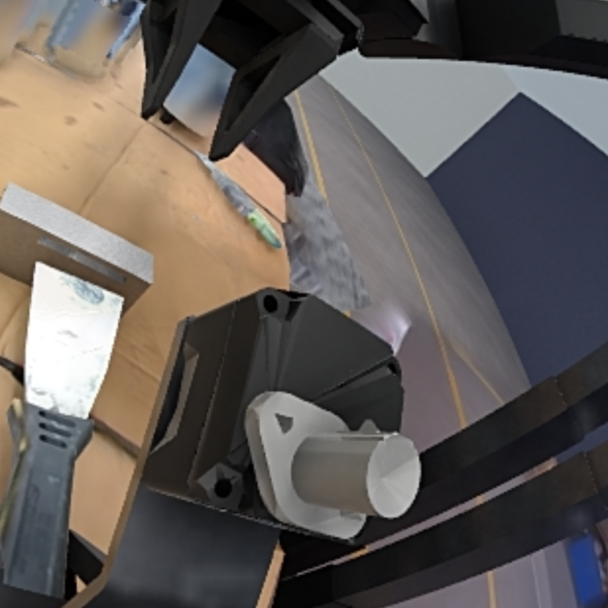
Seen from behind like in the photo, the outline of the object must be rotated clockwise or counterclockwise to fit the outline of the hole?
clockwise

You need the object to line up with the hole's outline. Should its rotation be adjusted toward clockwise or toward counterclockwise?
It should be adjusted toward clockwise.

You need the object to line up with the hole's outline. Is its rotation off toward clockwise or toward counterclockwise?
It's off toward counterclockwise.

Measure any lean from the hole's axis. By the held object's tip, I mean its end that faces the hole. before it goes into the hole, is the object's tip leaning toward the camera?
no

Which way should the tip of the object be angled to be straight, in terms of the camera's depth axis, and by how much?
Toward the camera, 5°

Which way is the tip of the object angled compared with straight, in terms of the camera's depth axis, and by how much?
Away from the camera, 5°
